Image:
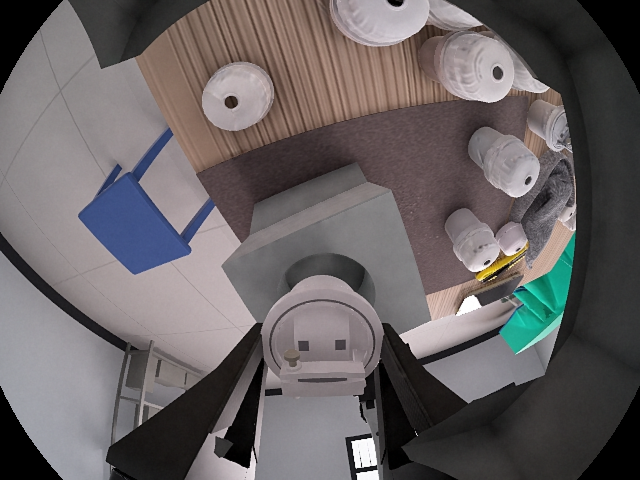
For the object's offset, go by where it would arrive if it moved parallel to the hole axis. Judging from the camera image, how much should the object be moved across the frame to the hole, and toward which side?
2 mm toward the right

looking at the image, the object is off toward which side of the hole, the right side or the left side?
the left side

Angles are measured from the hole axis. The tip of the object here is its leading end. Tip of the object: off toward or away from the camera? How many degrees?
Away, 9.9°

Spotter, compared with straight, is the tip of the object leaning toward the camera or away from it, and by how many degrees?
Away from the camera, 9.9°

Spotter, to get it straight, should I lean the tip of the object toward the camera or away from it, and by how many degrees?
Toward the camera, 9.9°

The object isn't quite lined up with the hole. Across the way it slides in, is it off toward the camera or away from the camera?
away

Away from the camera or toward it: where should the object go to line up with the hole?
Toward it

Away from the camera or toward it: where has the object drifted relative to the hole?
Away from it
